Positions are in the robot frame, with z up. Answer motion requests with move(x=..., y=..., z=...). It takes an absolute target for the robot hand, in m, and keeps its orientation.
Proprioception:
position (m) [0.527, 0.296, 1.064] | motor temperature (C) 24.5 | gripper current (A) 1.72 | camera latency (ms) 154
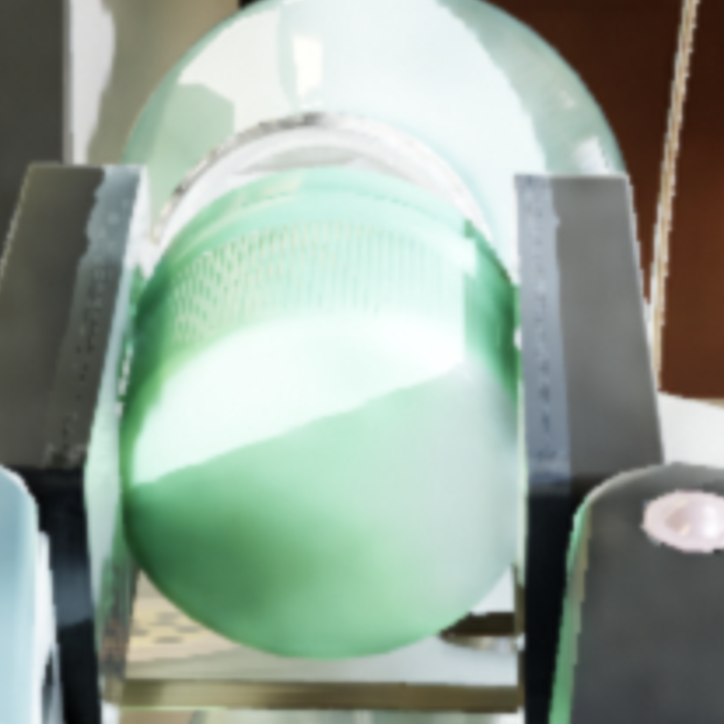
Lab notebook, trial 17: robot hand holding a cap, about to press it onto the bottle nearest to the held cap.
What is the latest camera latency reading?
154 ms
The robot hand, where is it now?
[0.527, 0.296, 1.064]
